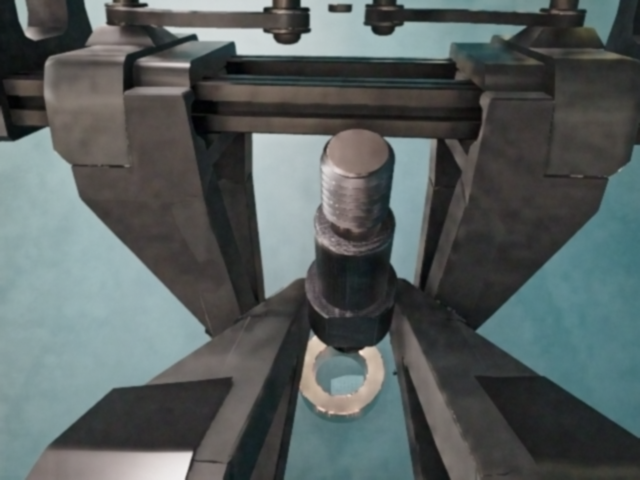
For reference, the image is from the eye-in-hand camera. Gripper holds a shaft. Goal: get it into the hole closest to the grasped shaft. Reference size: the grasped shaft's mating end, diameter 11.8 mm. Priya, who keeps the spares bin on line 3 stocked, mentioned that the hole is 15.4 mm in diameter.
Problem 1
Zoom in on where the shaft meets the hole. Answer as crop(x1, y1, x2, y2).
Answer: crop(220, 210, 440, 430)
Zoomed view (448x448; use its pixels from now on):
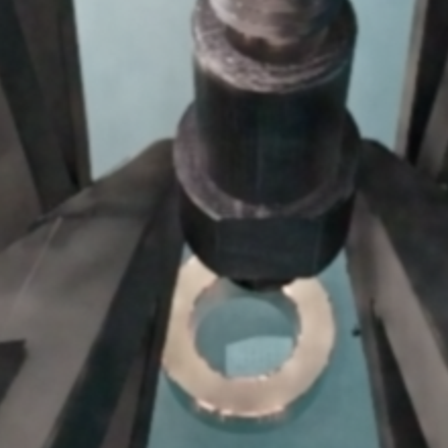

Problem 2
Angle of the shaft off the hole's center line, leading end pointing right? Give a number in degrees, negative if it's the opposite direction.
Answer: -1

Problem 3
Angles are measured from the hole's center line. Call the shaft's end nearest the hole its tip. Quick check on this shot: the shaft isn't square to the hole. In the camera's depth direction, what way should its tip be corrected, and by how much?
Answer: Away from the camera, 2°

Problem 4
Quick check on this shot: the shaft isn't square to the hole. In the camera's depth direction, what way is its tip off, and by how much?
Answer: Toward the camera, 2°

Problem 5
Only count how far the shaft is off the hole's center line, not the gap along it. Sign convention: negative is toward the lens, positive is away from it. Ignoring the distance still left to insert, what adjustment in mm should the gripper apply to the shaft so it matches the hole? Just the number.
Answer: -2.2

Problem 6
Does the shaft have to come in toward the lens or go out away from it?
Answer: in
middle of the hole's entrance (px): [244, 324]
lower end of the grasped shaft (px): [260, 252]
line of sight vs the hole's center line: 19°
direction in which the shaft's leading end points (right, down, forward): [0.02, 0.57, 0.82]
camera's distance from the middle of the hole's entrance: 16.1 cm
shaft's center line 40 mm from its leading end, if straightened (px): [263, 87]
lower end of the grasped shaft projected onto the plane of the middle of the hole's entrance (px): [260, 309]
